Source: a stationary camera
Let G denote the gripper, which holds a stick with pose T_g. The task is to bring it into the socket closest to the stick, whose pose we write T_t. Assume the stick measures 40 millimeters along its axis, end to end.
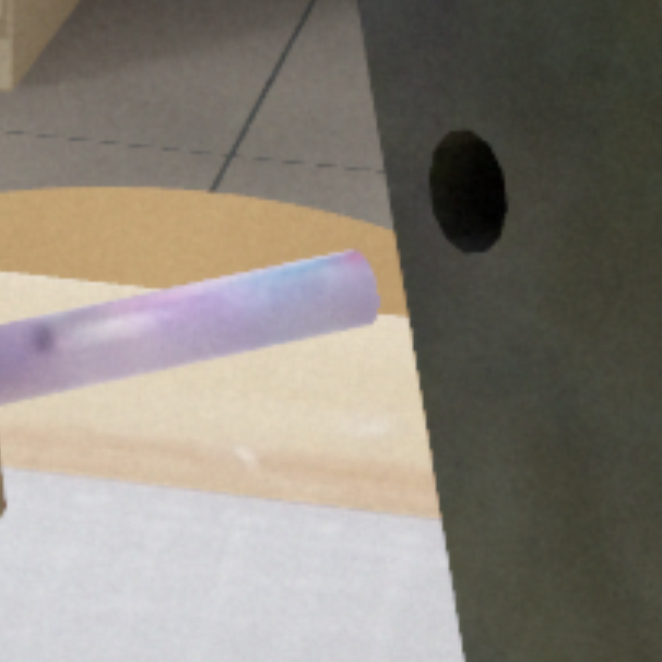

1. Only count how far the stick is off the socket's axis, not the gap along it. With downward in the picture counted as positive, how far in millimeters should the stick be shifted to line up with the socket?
-5.0 mm
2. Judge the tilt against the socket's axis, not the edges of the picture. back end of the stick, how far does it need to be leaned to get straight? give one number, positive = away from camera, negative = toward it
-10.4°
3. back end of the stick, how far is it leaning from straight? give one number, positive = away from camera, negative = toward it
+10.4°
